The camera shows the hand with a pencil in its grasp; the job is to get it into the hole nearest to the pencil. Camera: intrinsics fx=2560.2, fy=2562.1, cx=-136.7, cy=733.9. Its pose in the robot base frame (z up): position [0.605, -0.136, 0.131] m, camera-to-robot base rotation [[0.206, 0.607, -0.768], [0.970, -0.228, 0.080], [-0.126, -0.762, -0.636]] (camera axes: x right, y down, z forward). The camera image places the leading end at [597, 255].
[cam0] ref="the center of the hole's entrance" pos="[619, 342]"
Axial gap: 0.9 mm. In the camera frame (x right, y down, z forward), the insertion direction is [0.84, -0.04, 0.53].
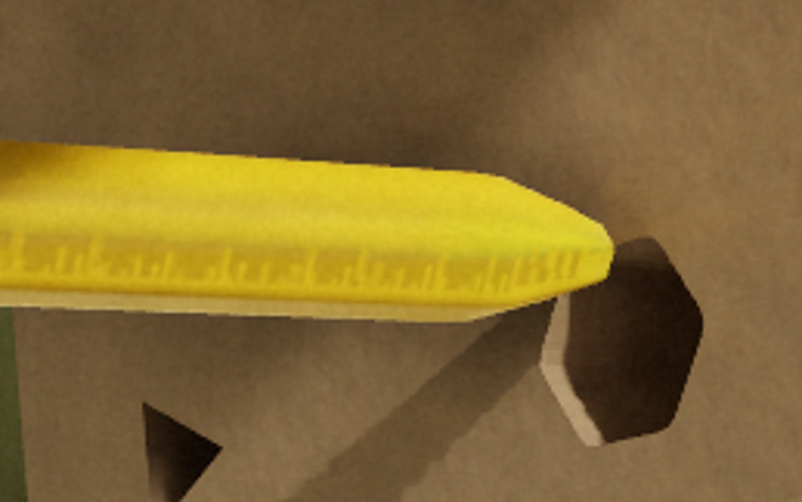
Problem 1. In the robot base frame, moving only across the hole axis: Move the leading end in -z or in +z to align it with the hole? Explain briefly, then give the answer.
Move down in the image ≈ 4.4 mm, along [0.44, -0.28, -0.86]
Move away from the camera ≈ -1.4 mm, along [-0.86, -0.40, -0.31]
z: 4.4 × -0.86 + -1.4 × -0.31 = -3.4 mm
Final answer: -z

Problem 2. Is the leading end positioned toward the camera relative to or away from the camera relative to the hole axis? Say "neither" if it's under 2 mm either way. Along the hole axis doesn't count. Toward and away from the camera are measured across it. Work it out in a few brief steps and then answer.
Leading end at [597, 255], hole at [619, 342]
Gap along the axis ≈ 0.9 mm
Pushed straight in, it lands at [609, 256]
Its miss has a component of 20.8 px away from the camera
Scale that way ≈ 14.56 px/mm
Offset = 20.8 / 14.56 = 1.4 mm
Final answer: neither

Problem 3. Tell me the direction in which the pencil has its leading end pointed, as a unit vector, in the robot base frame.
[-0.18, 0.91, -0.36]

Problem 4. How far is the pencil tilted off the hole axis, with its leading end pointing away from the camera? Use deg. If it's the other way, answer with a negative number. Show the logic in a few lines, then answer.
Leading end at [597, 255]
30 mm back along its center line: [116, 229]
If it were straight, that would be at [154, 218]
The difference has a component of 40.4 px away from the camera
At about 13.08 px/mm, that's 40.4 / 13.08 = 3.1 mm
Its back end leans asin(3.1 / 30) = 6° that way, so its leading end points toward the camera
Final answer: -6

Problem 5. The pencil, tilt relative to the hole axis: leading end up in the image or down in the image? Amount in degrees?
Up, 1°

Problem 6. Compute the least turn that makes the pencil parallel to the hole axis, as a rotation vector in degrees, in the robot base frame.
[-4, 1, 5]
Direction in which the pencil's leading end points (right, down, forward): [0.90, -0.04, 0.44]
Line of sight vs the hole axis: 41°
